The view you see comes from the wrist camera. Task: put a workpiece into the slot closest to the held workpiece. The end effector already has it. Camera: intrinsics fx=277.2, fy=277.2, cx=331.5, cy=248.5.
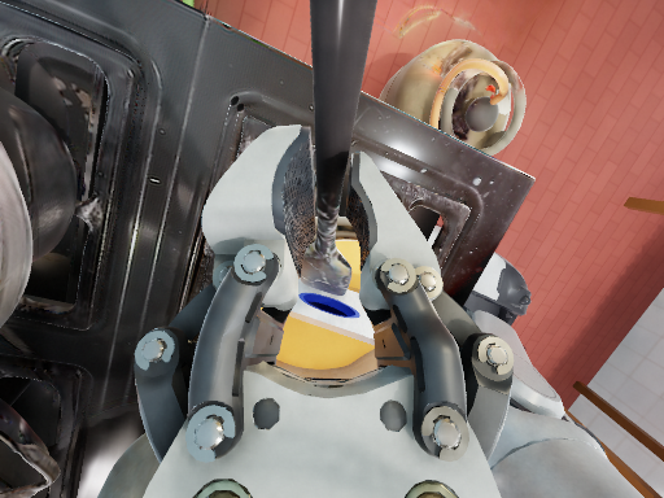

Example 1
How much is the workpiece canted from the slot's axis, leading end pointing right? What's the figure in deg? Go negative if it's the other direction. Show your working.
Leading end at [322, 291]
50 mm back along its center line: [324, 263]
If it were straight, that would be at [326, 276]
The difference has a component of 2.5 px left
At about 1.53 px/mm, that's 2.5 / 1.53 = 1.6 mm
Its back end leans asin(1.6 / 50) = 2° that way, so its leading end points right
=> 2
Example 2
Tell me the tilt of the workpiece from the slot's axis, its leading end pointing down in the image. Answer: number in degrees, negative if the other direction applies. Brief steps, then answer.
Leading end at [322, 291]
50 mm back along its center line: [324, 263]
If it were straight, that would be at [326, 276]
The difference has a component of 13.2 px up in the image
At about 1.48 px/mm, that's 13.2 / 1.48 = 8.9 mm
Its back end leans asin(8.9 / 50) = 10° that way, so its leading end points down in the image
=> 10
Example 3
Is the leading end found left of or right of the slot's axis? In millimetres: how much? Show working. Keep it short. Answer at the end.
Leading end at [322, 291], slot at [329, 305]
Gap along the axis ≈ 1.8 mm
Pushed straight in, it lands at [322, 291]
Its miss has a component of 7.4 px left
Scale that way ≈ 1.23 px/mm
Offset = 7.4 / 1.23 = 6.0 mm
=> Left, 6.0 mm
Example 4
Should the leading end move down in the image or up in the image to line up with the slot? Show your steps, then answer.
Leading end at [322, 291], slot at [329, 305]
Gap along the axis ≈ 1.8 mm
Pushed straight in, it lands at [322, 291]
Its miss has a component of 13.8 px up in the image
Scale that way ≈ 1.23 px/mm
Offset = 13.8 / 1.23 = 11.2 mm
=> Down
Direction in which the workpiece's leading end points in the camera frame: [-0.06, 0.50, 0.86]
